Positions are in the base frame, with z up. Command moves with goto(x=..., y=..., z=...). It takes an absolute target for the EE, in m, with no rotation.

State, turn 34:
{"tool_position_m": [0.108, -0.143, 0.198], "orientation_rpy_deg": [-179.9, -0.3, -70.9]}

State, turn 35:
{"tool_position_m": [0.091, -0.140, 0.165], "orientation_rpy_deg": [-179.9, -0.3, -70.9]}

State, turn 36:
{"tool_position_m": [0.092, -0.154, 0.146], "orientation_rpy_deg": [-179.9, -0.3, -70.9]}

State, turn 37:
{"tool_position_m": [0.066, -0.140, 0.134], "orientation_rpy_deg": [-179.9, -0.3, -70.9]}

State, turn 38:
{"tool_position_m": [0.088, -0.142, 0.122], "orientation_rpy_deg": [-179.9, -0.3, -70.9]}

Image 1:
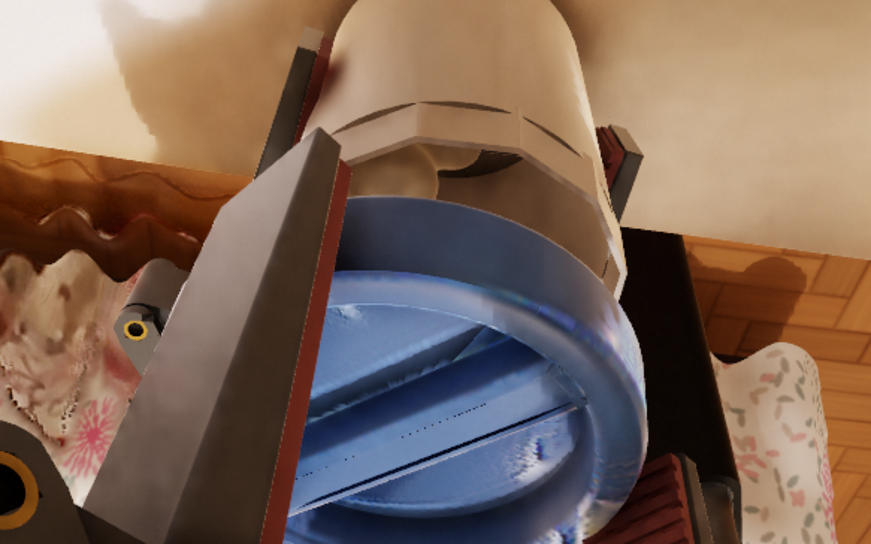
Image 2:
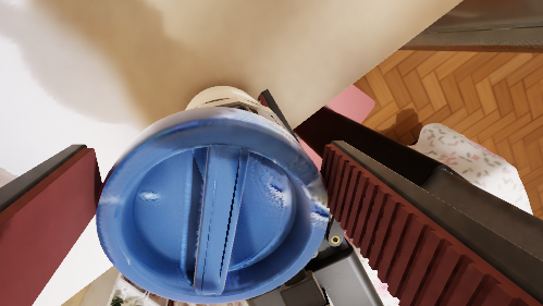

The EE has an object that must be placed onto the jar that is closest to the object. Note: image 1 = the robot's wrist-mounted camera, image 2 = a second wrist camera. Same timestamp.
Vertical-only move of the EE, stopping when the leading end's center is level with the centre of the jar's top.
goto(x=0.088, y=-0.142, z=0.087)
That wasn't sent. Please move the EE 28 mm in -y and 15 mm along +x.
goto(x=0.103, y=-0.170, z=0.122)
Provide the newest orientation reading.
[-179.9, -0.3, -70.9]
